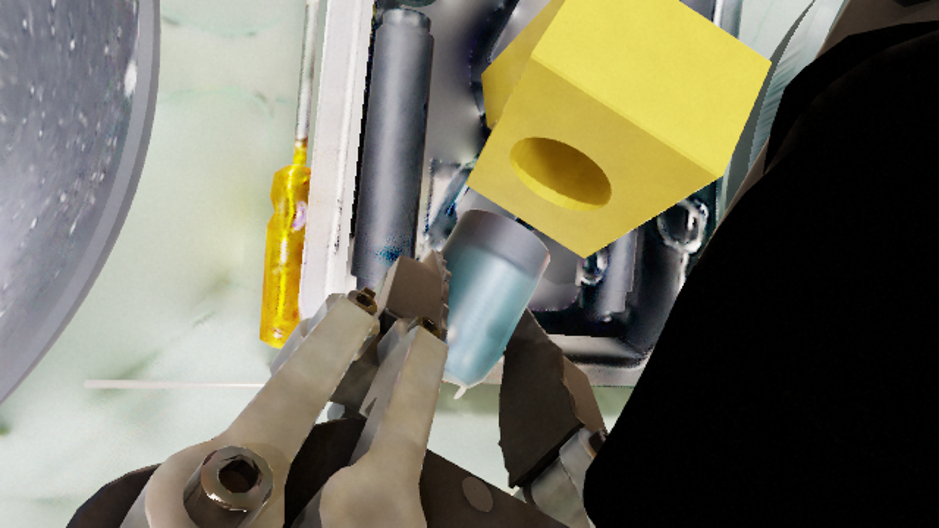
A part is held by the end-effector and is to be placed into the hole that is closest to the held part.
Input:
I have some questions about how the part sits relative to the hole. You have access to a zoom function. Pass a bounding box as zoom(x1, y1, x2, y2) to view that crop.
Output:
zoom(330, 40, 640, 350)
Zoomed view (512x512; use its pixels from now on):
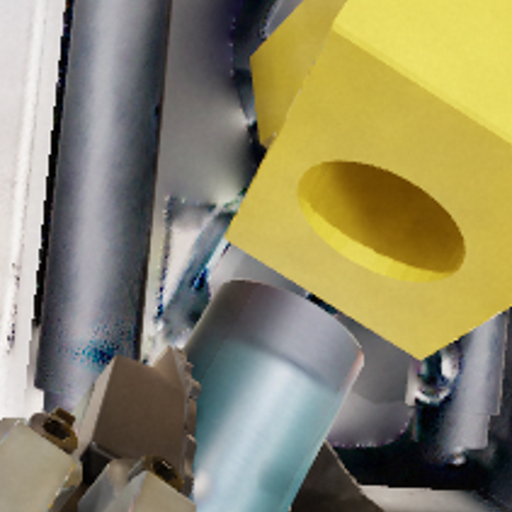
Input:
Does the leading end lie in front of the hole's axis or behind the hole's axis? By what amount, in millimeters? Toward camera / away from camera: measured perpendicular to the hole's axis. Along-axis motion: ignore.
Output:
in front, 0.1 mm
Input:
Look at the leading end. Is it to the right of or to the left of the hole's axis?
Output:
left
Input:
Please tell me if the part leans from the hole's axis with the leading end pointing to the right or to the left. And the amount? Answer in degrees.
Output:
left, 1 deg
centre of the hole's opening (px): (378, 225)
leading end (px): (290, 326)
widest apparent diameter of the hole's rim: 183 px
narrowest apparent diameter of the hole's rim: 97 px
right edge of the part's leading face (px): (363, 365)
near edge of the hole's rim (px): (406, 179)
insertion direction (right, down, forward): [0.48, -0.82, 0.31]
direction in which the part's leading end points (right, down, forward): [0.47, -0.83, 0.29]
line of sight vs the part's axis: 69 deg
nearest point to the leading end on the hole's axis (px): (313, 339)
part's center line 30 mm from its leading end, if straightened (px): (210, 465)
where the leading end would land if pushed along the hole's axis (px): (356, 212)
